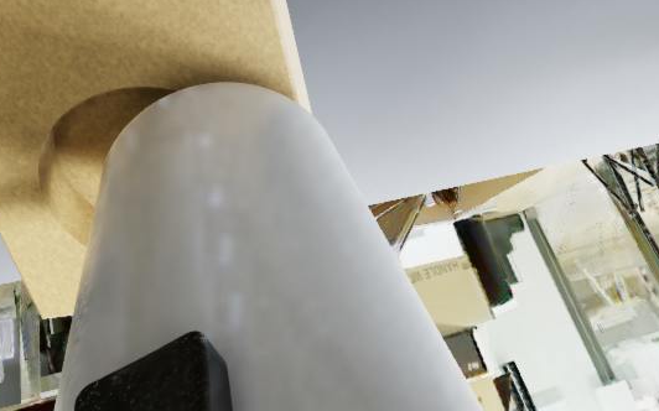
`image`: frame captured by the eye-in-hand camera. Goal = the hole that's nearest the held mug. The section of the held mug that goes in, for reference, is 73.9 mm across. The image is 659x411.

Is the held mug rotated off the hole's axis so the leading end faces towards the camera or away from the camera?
away

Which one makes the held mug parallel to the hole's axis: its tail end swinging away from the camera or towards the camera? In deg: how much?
away, 7 degrees

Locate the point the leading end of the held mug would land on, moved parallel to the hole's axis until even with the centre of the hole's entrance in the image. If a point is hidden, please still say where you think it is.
(222, 166)

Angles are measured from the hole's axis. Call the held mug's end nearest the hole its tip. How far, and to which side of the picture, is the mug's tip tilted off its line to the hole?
8° to the left

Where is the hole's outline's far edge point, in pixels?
(142, 268)

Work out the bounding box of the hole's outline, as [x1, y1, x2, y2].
[38, 87, 269, 269]

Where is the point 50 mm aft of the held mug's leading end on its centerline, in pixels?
(239, 306)

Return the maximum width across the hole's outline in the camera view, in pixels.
232 px

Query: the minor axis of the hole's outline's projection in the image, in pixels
180 px

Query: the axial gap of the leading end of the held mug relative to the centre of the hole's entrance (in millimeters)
9.1 mm

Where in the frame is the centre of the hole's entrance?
(153, 185)

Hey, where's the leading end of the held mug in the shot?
(220, 185)

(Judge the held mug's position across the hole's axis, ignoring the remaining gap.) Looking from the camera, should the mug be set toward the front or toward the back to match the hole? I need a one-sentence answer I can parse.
It should be set toward the back.
